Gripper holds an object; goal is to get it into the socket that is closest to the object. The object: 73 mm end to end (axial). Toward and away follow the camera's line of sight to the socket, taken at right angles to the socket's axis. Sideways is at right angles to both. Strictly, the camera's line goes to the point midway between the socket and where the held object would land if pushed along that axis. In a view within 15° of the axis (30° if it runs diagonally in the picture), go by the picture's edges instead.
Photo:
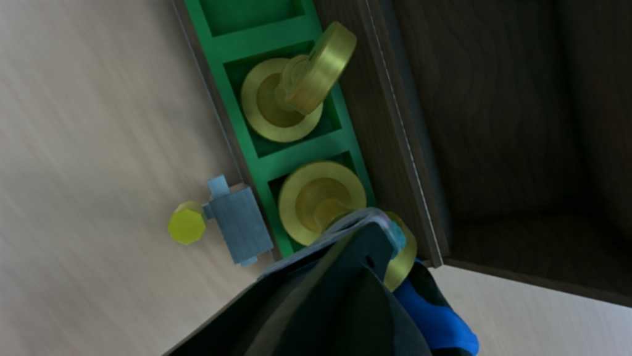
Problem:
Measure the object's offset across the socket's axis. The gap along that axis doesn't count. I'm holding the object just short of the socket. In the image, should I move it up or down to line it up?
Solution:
down
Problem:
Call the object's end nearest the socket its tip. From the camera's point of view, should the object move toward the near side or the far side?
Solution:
Toward the far side.
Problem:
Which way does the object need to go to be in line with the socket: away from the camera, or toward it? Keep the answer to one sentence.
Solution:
It needs to go away from the camera.
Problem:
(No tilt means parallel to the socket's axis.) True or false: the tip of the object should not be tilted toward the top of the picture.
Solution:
True
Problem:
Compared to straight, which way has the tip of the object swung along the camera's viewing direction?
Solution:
Away from the camera
